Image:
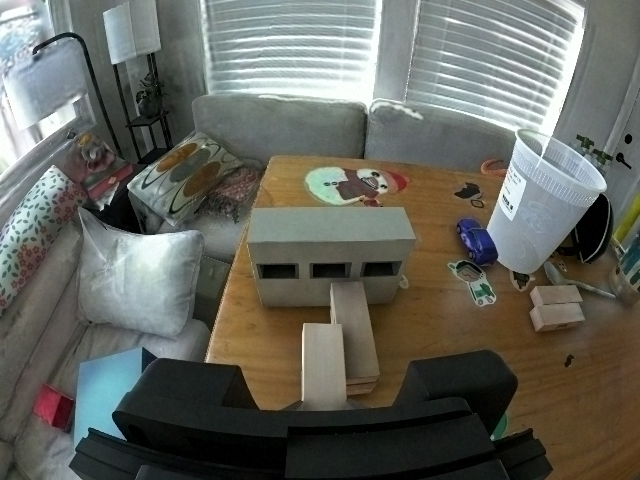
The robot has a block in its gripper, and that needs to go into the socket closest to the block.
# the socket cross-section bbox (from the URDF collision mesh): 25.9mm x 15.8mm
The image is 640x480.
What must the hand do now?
Twist the block 5 degrees counterclockwise, as seen from its tail end. Shift the block 8.7 mm right. Then push it straight in.
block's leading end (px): (321, 328)
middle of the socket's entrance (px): (330, 270)
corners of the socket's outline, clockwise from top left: (313, 264), (348, 263), (346, 276), (312, 277)
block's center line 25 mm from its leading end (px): (322, 363)
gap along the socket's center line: 47.7 mm
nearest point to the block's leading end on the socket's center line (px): (335, 327)
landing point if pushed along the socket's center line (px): (318, 271)
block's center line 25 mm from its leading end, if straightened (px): (323, 363)
